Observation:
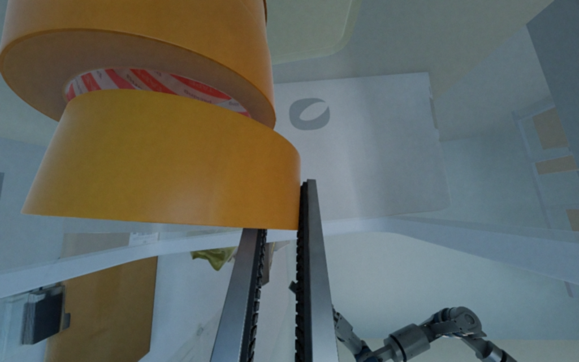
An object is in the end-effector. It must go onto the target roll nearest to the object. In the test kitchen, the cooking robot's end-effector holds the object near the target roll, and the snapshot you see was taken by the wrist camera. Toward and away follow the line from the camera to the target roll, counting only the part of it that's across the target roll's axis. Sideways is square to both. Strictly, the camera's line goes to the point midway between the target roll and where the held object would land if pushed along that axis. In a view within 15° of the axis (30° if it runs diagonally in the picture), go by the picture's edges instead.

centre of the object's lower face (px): (208, 157)
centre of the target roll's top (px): (180, 124)
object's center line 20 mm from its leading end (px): (202, 193)
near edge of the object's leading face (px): (220, 105)
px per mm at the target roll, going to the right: 2.2
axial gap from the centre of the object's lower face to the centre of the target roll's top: 17.4 mm
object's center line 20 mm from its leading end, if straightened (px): (209, 193)
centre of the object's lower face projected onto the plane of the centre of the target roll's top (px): (208, 127)

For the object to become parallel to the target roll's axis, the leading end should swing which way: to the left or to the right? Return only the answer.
left
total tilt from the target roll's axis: 10°
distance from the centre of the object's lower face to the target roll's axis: 13.7 mm
